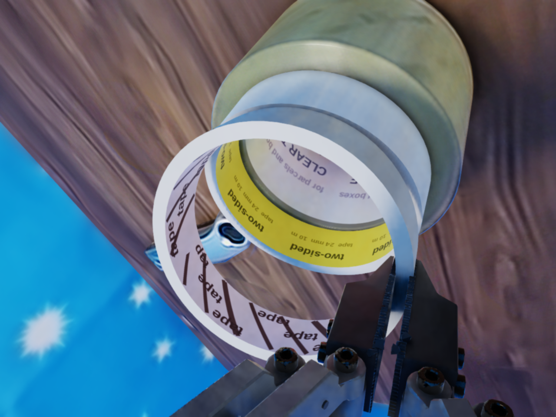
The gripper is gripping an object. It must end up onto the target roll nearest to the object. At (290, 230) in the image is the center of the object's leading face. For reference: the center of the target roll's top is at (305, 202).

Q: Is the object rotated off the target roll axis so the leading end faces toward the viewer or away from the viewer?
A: away

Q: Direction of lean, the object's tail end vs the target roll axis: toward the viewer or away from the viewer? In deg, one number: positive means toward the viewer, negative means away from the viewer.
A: 20

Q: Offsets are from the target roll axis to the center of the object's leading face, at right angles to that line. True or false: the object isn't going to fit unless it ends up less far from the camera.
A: False

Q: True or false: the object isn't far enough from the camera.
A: True
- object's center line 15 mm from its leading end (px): (277, 248)
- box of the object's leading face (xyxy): [183, 107, 418, 330]
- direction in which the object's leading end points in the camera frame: [0.34, -0.39, 0.86]
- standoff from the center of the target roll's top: 18 mm
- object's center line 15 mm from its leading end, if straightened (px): (276, 259)
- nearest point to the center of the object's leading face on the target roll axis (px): (290, 232)
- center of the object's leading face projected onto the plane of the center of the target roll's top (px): (304, 200)
